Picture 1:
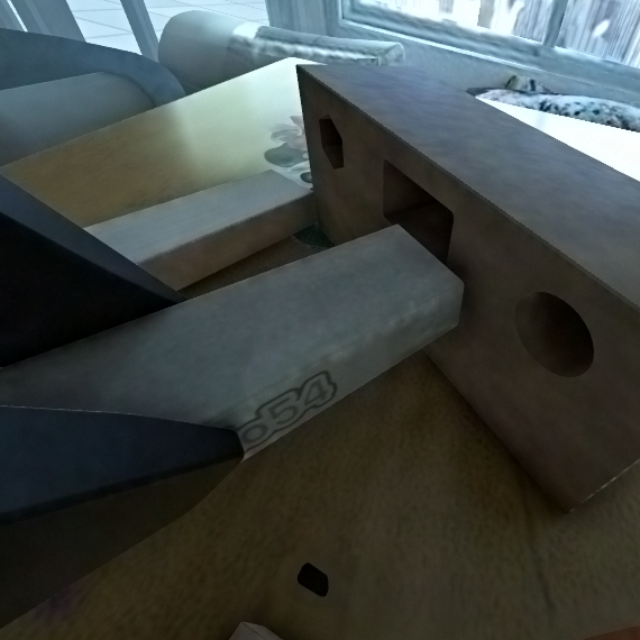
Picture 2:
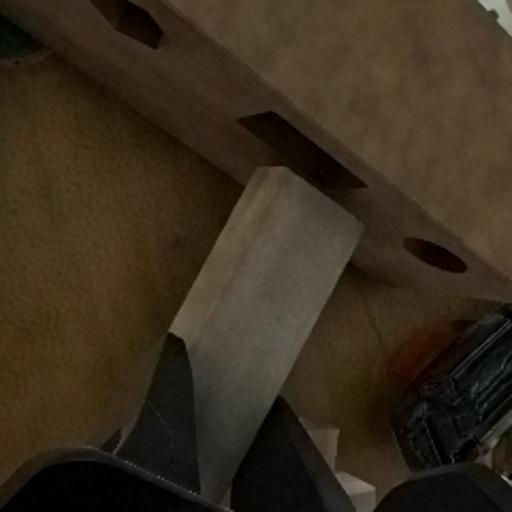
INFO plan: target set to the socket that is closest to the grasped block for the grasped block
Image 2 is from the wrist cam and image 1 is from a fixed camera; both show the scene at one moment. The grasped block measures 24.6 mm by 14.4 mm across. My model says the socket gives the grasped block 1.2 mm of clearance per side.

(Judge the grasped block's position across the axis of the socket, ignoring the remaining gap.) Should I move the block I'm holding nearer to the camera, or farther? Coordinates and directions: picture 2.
I should move it nearer.

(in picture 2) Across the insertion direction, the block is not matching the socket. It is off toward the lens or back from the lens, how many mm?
Back from the lens, 12.7 mm.

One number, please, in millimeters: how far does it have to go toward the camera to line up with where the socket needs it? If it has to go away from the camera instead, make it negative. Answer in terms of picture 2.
+12.7 mm

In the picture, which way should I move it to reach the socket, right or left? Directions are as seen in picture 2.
left

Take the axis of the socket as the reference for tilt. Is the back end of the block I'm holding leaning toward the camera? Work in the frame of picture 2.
No.

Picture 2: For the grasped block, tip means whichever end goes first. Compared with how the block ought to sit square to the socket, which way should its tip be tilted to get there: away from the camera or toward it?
Away from the camera
